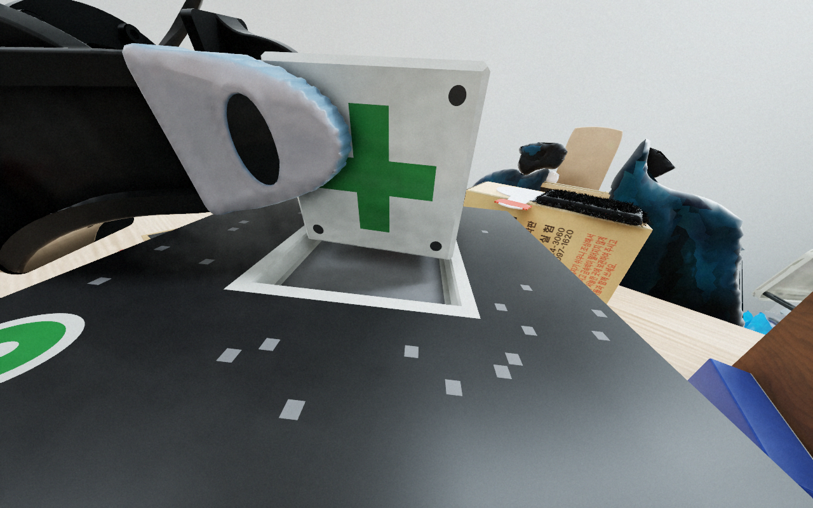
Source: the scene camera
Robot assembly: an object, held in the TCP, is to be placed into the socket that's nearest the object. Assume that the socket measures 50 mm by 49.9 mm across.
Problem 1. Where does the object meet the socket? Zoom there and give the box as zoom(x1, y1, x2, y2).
zoom(110, 0, 470, 360)
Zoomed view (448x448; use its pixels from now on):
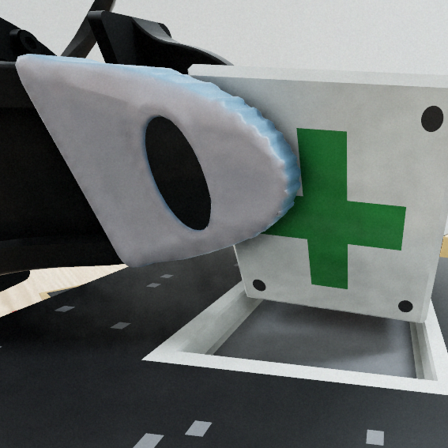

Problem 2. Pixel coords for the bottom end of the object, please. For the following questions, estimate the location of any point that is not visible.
(352, 268)

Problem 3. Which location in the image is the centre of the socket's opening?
(329, 308)

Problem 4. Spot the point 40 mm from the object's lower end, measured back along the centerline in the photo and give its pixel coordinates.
(353, 117)

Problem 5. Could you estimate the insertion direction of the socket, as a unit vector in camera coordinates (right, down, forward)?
[-0.09, 0.88, 0.46]

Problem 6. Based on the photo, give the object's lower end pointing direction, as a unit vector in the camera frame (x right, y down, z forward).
[-0.04, 0.78, 0.62]

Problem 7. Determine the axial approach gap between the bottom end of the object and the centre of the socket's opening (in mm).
5.0 mm

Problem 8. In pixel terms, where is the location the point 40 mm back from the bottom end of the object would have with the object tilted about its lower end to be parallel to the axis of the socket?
(363, 119)

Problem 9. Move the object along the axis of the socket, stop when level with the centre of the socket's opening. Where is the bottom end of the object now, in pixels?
(351, 283)

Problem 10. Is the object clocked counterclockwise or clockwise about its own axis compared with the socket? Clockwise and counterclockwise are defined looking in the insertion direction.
Clockwise

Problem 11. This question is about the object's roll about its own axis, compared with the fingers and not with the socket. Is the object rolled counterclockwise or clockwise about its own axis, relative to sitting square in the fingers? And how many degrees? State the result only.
Counterclockwise, 1°

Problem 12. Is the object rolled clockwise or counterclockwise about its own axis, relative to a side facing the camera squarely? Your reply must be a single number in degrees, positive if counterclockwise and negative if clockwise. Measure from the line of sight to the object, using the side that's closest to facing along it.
-13

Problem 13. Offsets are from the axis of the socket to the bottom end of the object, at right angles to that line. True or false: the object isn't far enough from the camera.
False

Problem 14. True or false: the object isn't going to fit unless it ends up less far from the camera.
True

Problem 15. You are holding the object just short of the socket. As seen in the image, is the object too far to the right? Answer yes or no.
Yes

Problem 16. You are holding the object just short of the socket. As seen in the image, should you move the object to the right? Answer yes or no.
No

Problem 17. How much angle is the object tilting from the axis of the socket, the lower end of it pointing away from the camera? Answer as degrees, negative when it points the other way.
11

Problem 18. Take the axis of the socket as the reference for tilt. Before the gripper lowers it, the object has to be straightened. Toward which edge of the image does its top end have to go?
Right

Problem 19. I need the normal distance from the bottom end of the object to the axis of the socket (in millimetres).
20.2 mm
